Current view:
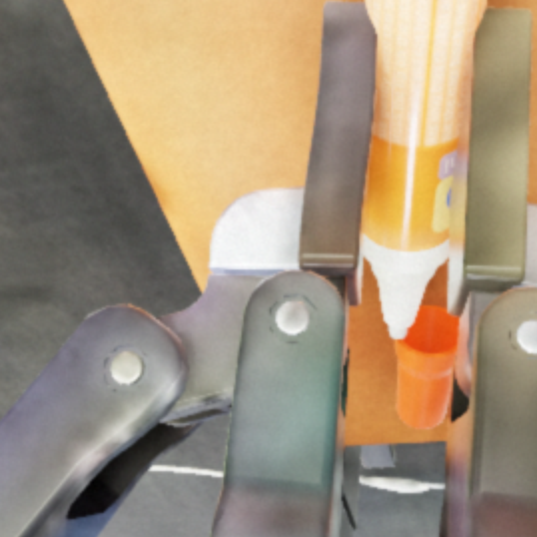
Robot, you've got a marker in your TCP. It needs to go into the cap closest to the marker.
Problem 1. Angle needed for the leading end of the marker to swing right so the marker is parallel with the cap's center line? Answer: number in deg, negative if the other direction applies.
1
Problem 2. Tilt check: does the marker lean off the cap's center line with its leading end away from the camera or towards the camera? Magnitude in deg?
away, 1°
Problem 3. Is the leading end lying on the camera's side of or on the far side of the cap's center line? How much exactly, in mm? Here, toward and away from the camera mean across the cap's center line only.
camera's side, 6.0 mm
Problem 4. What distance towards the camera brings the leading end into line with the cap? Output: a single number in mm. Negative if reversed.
-6.0
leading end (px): (397, 335)
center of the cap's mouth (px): (430, 330)
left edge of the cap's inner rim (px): (399, 327)
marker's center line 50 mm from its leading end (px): (416, 108)
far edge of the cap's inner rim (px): (431, 308)
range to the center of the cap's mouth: 14.7 cm
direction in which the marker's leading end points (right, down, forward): [0.03, 0.70, 0.71]
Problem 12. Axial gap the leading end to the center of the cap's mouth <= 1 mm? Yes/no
no
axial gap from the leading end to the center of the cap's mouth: 4.1 mm
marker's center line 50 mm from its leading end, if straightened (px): (412, 106)
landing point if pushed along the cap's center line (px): (396, 348)
